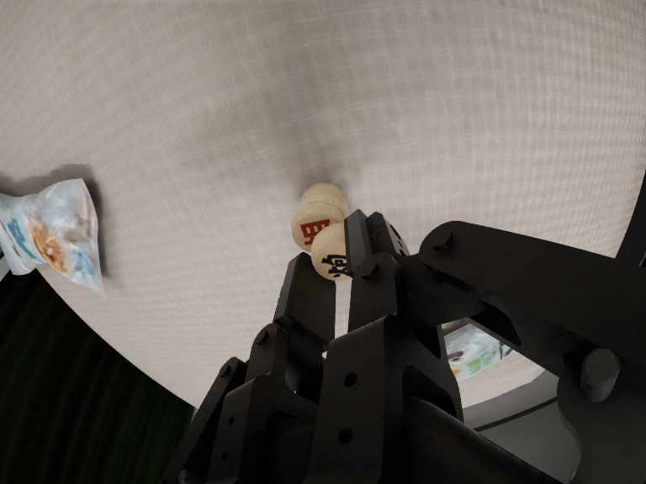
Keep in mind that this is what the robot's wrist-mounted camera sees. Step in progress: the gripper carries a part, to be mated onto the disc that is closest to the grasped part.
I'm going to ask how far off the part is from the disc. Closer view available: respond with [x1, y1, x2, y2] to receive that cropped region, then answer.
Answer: [260, 160, 410, 310]
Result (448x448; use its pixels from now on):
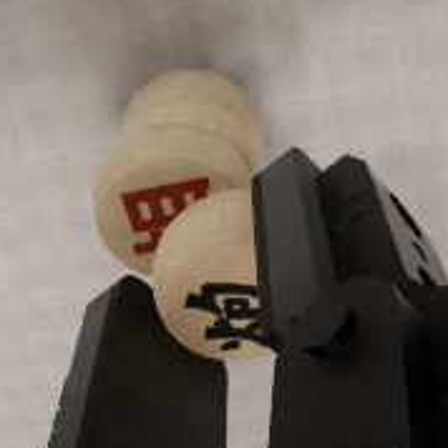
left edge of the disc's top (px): (94, 225)

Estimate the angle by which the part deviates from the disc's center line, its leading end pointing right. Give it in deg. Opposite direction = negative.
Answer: -4

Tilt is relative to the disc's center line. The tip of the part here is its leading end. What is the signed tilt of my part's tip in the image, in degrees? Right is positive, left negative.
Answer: -4°
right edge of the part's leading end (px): (319, 247)
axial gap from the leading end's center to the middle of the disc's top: 6.3 mm
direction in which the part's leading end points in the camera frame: [-0.07, -0.61, 0.79]
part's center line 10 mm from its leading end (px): (247, 299)
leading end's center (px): (238, 253)
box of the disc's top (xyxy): [95, 157, 252, 283]
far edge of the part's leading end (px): (237, 314)

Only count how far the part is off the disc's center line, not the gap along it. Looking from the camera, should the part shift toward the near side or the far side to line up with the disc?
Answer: Near side
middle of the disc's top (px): (173, 223)
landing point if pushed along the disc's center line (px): (236, 227)
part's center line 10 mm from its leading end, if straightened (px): (241, 300)
